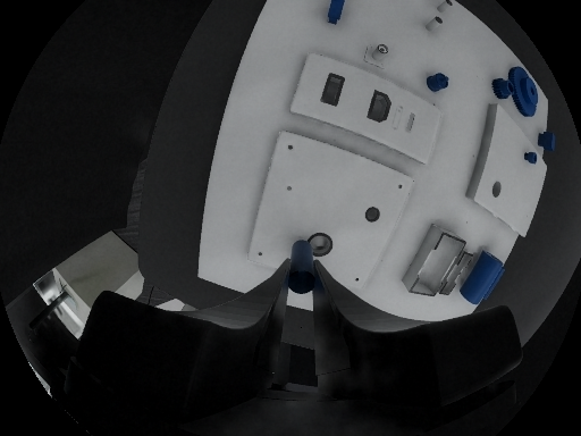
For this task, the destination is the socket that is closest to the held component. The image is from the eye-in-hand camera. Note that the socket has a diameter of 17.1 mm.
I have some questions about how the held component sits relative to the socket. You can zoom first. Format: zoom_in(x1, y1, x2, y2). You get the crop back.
zoom_in(240, 180, 360, 300)
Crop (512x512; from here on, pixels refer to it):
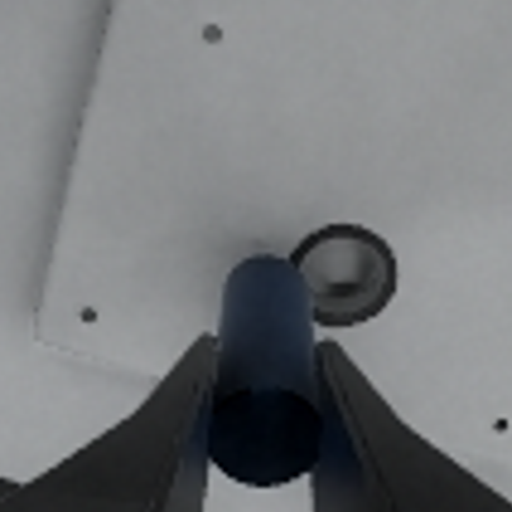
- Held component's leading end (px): (266, 295)
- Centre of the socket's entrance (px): (342, 277)
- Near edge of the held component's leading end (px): (262, 254)
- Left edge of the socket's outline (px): (297, 281)
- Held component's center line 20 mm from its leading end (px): (265, 342)
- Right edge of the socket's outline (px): (386, 274)
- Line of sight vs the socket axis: 28 degrees
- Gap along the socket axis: 5.8 mm
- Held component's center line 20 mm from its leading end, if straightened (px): (265, 352)
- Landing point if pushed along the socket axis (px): (266, 280)
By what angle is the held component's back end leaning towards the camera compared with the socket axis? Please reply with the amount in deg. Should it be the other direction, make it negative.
5
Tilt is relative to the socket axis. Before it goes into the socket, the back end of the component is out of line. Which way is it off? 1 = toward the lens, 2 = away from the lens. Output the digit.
1
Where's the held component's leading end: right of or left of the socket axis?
Left
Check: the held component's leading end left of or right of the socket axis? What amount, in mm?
14.5 mm left
